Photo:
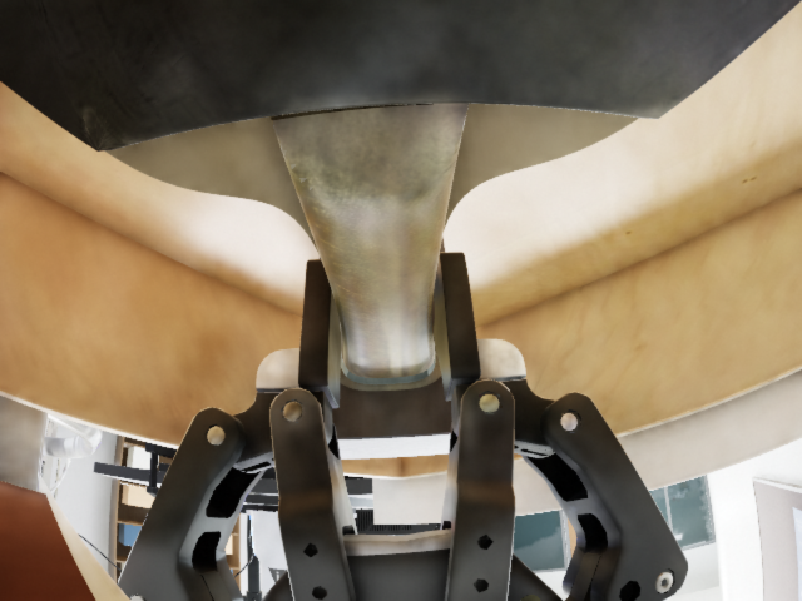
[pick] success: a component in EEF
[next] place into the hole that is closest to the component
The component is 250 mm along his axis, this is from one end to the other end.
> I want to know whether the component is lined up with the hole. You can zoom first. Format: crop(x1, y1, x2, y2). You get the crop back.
crop(220, 120, 590, 490)
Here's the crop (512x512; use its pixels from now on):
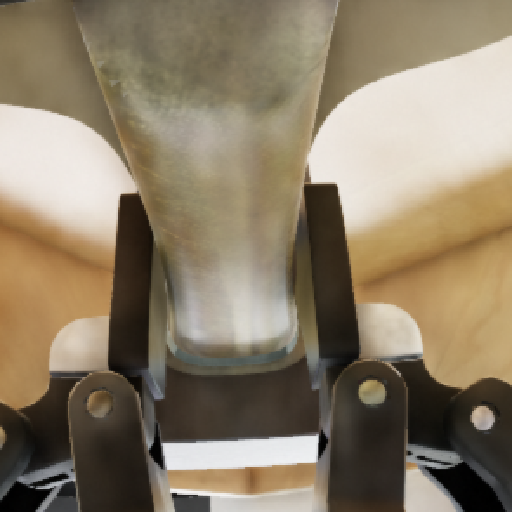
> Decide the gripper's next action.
It's lined up and straight, so push it straight in.
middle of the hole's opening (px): (230, 321)
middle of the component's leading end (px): (230, 319)
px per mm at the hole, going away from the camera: 3.6
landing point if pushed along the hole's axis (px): (230, 320)
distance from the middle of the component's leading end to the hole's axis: 0.3 mm
